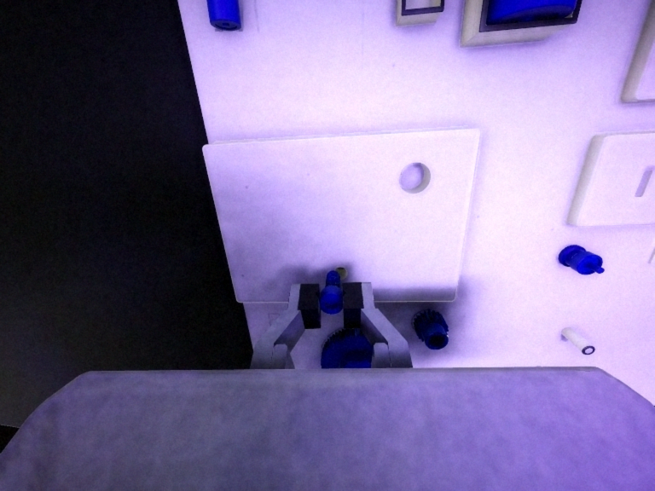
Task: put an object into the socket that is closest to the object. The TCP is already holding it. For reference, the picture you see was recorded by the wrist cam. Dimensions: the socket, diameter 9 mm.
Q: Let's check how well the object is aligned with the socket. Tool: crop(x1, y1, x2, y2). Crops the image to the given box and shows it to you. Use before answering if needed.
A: crop(300, 230, 400, 330)
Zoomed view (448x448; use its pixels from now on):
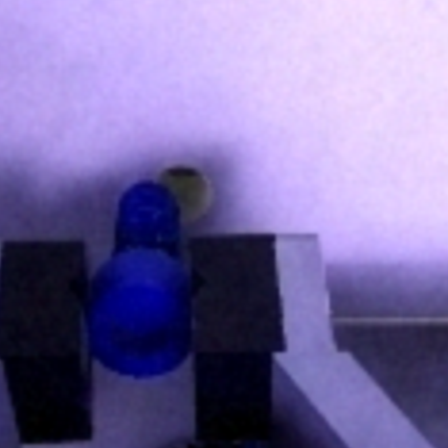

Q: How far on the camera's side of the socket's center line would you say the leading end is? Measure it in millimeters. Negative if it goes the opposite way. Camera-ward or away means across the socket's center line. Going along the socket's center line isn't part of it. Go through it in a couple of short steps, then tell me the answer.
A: Leading end at (148, 208), socket at (180, 195)
Gap along the axis ≈ 11.5 mm
Pushed straight in, it lands at (152, 168)
Its miss has a component of 24.1 px towards the camera
Scale that way ≈ 6.08 px/mm
Offset = 24.1 / 6.08 = 4.0 mm
Answer: 4.0

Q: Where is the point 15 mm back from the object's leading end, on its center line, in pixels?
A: (145, 267)

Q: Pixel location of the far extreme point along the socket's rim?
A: (178, 222)

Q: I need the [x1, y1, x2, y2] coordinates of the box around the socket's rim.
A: [150, 167, 211, 221]

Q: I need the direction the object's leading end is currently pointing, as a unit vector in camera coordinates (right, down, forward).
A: [0.05, -0.39, 0.92]

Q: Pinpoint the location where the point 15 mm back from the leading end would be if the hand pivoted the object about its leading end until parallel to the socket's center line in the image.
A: (142, 268)
